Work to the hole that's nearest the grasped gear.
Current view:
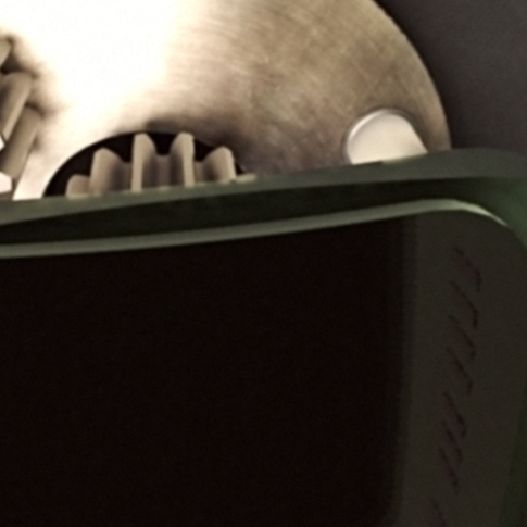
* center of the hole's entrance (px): (151, 232)
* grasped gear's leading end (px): (163, 221)
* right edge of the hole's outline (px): (265, 235)
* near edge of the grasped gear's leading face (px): (167, 130)
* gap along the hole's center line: 7.8 mm
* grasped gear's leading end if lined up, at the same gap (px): (150, 254)

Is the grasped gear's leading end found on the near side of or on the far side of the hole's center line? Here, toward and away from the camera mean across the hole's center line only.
near side

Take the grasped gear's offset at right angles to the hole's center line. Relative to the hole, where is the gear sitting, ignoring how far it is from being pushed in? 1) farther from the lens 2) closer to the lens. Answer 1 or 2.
2

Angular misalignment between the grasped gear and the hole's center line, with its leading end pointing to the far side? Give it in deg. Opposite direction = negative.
0

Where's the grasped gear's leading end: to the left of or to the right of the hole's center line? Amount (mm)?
2.5 mm right

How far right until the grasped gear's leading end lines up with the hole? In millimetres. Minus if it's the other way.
-2.5
